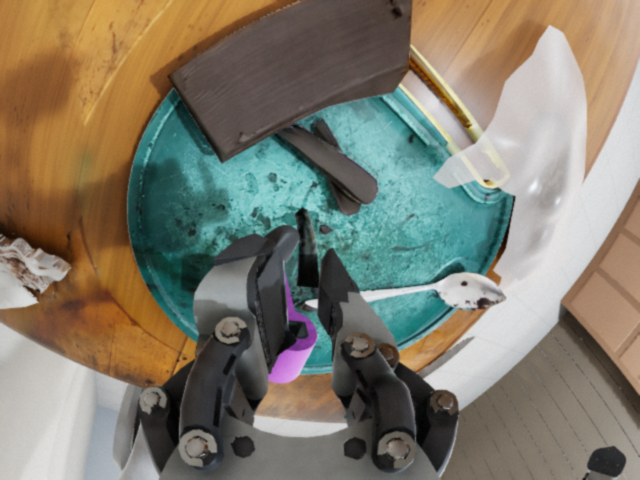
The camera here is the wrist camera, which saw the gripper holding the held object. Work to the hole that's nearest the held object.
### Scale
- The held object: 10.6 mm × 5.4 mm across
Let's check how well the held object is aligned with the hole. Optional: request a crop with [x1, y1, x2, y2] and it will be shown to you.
[220, 210, 380, 370]
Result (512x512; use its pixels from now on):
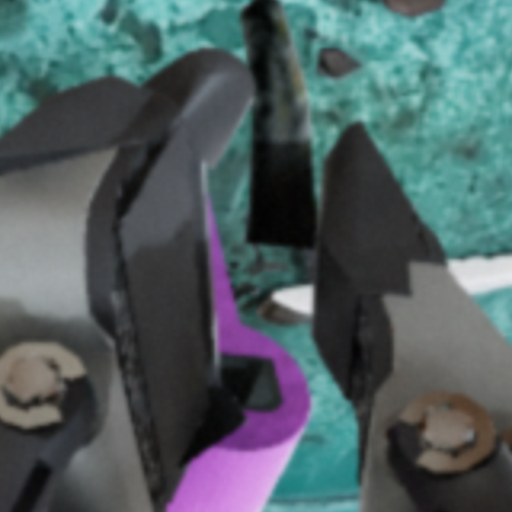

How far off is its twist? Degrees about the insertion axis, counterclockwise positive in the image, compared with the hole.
-16

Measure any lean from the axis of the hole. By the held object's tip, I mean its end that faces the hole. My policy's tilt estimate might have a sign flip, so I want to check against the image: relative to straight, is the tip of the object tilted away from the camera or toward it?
The tip is tilted away from the camera.

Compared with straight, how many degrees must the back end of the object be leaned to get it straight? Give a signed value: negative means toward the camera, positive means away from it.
+11°

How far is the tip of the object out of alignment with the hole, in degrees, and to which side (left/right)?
18 degrees, right

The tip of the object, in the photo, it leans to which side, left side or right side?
right

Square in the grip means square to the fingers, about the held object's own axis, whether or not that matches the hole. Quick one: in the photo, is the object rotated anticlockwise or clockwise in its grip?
It's rotated clockwise in its grip.

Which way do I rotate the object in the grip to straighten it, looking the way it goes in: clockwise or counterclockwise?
counterclockwise

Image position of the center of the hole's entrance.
(225,380)

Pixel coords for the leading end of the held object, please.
(281,239)

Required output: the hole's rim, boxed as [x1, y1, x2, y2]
[177, 353, 272, 406]

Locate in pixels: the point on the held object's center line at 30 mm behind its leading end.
(270,64)

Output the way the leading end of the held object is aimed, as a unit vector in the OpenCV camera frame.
[0.02, 0.82, 0.57]

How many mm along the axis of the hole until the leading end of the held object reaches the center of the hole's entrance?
30.4 mm

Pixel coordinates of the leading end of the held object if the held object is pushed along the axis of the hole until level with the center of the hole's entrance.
(225,378)
